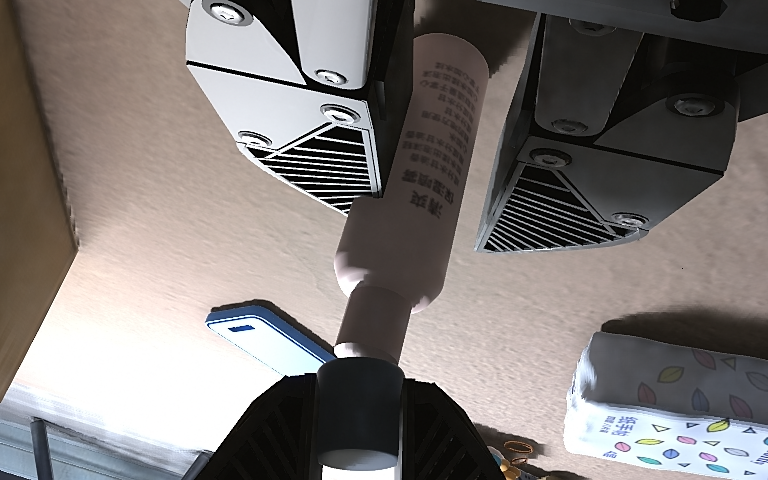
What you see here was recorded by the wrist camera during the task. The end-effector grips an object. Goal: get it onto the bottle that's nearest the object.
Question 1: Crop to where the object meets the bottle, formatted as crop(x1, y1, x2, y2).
crop(240, 270, 450, 480)
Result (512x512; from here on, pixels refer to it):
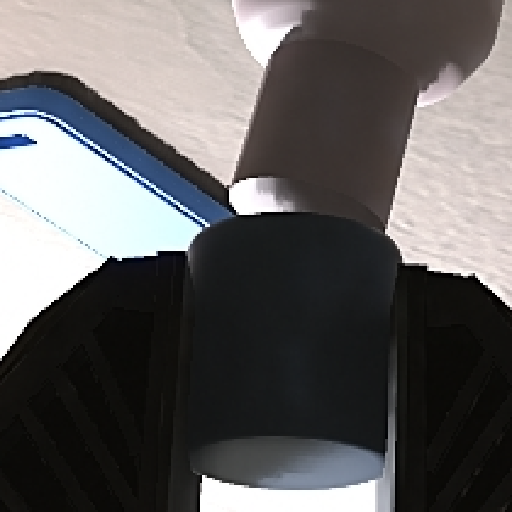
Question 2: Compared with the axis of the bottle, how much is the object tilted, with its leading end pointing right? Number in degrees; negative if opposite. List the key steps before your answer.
Leading end at (295, 248)
10 mm back along its center line: (288, 389)
If it were straight, that would be at (259, 384)
The difference has a component of 29.8 px right
At about 14.93 px/mm, that's 29.8 / 14.93 = 2.0 mm
Its rear end leans asin(2.0 / 10) = 12° that way, so its leading end points left
Answer: -12
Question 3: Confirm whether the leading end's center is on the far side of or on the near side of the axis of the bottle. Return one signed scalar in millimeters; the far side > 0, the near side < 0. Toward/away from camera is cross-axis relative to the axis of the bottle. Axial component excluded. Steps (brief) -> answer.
Leading end at (295, 248), bottle at (306, 215)
Gap along the axis ≈ 2.8 mm
Pushed straight on, it lands at (305, 211)
Its miss has a component of 3.0 px to the near side
Scale that way ≈ 5.43 px/mm
Offset = 3.0 / 5.43 = 0.6 mm
Answer: -0.6
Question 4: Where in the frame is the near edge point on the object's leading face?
(306, 206)
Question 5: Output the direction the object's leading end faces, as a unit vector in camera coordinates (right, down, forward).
[0.03, -0.85, 0.53]
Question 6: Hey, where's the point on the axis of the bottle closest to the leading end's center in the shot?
(297, 251)
